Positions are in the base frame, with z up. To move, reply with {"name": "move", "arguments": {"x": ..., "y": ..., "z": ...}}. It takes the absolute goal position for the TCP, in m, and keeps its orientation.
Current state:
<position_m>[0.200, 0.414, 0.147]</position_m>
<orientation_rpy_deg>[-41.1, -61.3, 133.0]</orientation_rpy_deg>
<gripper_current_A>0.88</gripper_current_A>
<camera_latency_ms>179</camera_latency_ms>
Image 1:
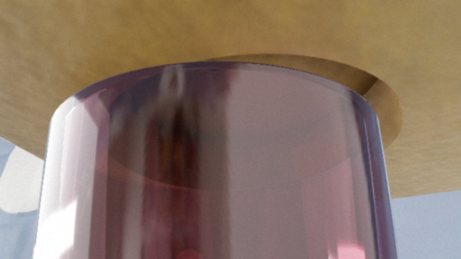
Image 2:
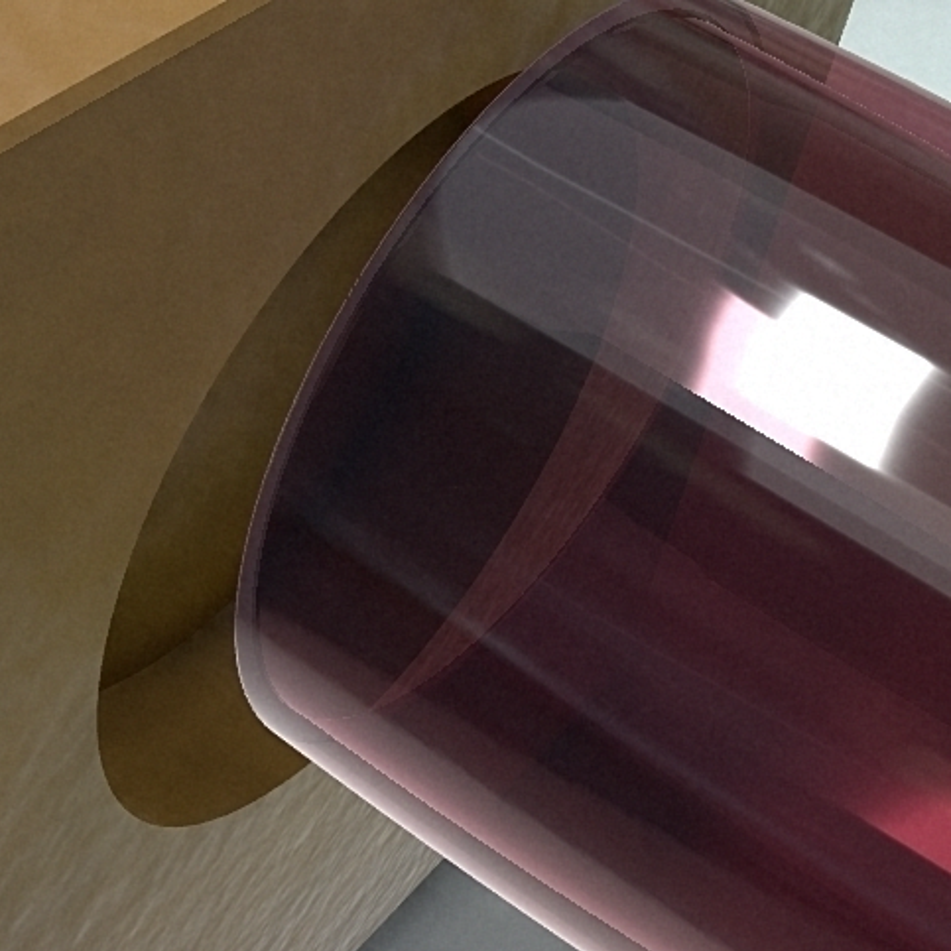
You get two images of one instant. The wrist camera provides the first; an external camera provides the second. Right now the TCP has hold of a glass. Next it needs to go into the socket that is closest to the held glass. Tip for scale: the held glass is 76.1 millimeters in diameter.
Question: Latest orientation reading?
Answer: [-41.1, -61.3, 133.0]

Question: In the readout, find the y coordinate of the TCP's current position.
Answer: 0.414 m
